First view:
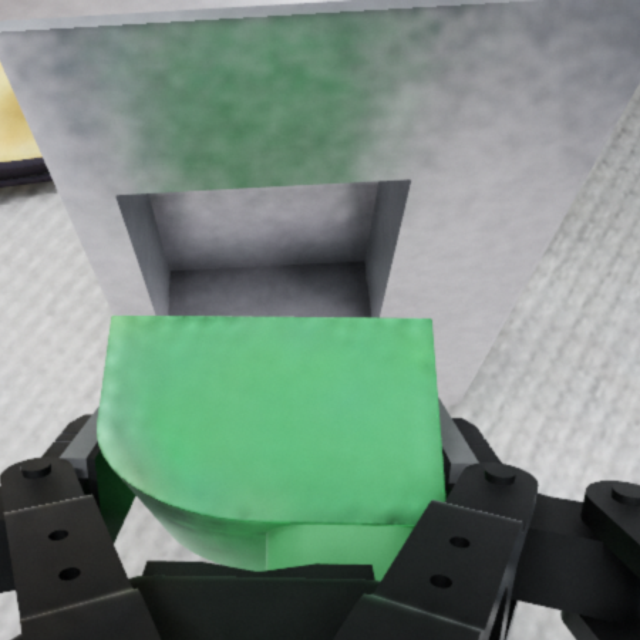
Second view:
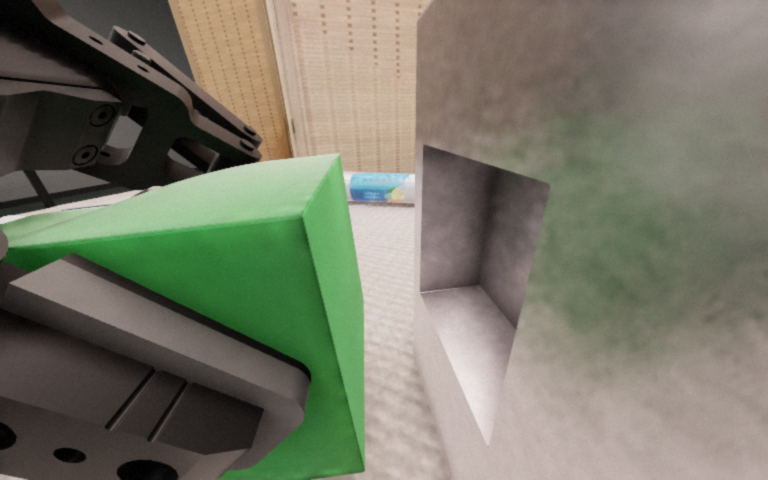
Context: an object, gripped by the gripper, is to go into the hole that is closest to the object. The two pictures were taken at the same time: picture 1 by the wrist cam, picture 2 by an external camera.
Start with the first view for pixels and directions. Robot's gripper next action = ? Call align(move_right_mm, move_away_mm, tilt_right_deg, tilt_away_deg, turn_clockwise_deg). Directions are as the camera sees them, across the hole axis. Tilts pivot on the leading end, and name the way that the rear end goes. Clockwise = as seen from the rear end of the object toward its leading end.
align(-0.3, -1.0, 4, -3, 0)

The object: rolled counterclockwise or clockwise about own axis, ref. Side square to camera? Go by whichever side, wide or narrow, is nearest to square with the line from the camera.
counterclockwise
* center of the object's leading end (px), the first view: [273, 383]
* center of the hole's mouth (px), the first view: [267, 279]
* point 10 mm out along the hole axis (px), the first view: [268, 311]
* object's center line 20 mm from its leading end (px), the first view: [270, 462]
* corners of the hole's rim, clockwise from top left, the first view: [115, 195], [411, 179], [374, 338], [166, 348]
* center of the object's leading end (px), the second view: [350, 282]
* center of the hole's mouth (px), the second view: [449, 267]
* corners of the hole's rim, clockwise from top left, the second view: [423, 144], [550, 183], [488, 448], [419, 292]
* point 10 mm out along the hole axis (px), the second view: [417, 271]
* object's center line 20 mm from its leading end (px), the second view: [280, 290]
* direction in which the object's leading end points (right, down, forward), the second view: [0.99, -0.12, 0.03]
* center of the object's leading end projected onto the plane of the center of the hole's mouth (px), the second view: [449, 270]
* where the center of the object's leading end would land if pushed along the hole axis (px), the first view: [268, 281]

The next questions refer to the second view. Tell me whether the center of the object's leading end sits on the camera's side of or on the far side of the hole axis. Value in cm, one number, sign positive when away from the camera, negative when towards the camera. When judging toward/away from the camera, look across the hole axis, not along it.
0.03
